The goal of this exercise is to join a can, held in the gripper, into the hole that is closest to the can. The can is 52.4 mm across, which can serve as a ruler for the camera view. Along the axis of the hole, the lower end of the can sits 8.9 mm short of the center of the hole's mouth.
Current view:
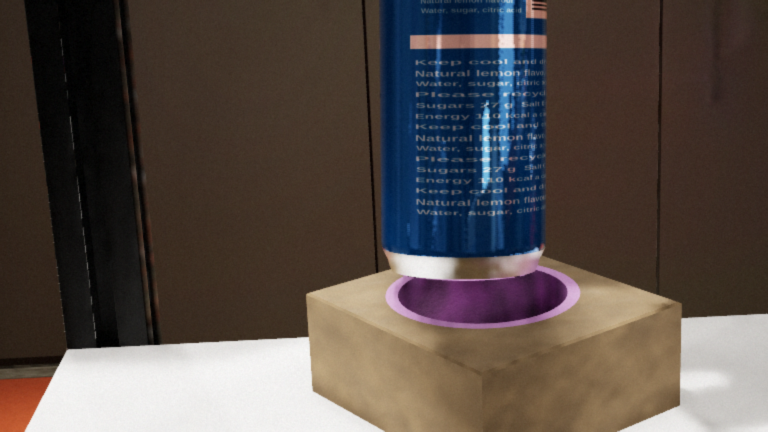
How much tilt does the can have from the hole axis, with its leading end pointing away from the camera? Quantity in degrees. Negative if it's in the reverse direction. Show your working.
If it were straight, the can would be seen about 71° from end-on
It's seen about 82° from end-on
Its rear end leans 82 - 71 = 11° farther from the camera, so its leading end points closer to the camera
Answer: -11

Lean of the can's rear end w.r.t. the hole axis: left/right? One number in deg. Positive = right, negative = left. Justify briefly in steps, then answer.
Leading end at (463, 270)
50 mm back along its center line: (462, 113)
If it were straight, that would be at (458, 117)
The difference has a component of 4.2 px right
At about 3.21 px/mm, that's 4.2 / 3.21 = 1.3 mm
Its rear end leans asin(1.3 / 50) = 1° that way, so its leading end points left
Answer: 1
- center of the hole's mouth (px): (482, 292)
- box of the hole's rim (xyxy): [398, 264, 567, 323]
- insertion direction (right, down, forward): [0.05, 0.95, 0.29]
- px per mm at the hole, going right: 3.1
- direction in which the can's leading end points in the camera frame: [0.01, 0.99, 0.10]
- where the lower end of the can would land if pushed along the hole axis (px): (464, 296)
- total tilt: 11°
